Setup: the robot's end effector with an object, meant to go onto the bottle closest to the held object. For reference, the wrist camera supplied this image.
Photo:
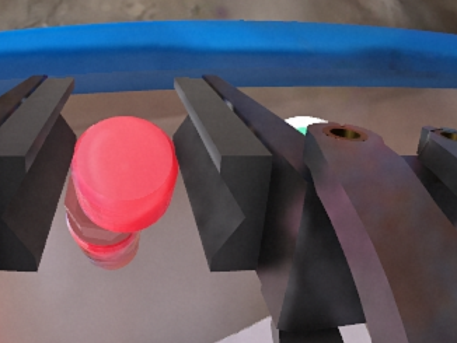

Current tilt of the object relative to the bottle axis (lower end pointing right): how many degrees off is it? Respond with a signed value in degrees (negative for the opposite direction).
-1

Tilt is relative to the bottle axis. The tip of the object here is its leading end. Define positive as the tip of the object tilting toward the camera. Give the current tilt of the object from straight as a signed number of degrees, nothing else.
7

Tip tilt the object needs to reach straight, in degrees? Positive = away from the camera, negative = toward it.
+7°

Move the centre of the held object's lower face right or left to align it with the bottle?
left

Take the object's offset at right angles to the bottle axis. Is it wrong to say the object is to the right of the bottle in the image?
No
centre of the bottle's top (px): [100, 195]
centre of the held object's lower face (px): [124, 187]
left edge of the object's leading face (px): [76, 192]
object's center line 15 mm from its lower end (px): [124, 163]
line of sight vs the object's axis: 25°
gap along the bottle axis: 8.5 mm
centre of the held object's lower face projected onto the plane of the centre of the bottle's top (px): [124, 195]
